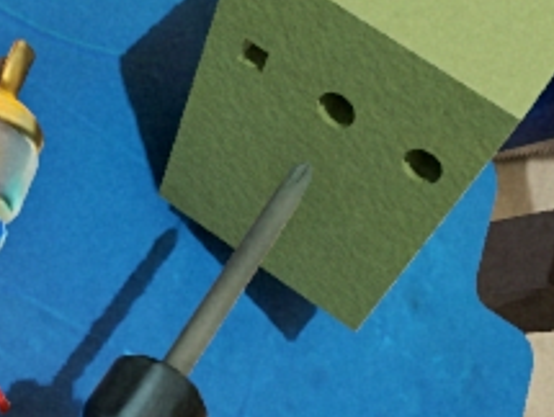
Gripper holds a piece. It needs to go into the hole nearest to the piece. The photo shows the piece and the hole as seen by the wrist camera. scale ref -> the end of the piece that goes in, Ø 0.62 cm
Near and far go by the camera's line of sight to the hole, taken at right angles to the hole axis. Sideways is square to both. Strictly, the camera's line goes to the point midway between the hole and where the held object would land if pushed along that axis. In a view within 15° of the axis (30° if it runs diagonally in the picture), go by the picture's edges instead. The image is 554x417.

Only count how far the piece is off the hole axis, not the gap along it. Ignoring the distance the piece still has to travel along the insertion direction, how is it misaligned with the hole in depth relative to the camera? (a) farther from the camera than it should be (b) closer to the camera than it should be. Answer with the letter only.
a
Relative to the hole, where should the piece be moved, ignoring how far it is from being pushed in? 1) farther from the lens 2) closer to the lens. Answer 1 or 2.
2
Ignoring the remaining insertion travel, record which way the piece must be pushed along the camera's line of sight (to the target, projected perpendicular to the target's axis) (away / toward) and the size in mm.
Toward, 1.7 mm
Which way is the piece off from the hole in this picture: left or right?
right
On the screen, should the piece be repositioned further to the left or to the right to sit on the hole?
It should be repositioned further to the left.
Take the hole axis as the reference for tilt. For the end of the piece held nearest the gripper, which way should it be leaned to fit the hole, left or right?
left
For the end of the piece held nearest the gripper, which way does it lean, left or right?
right
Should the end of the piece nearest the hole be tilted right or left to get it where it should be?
right
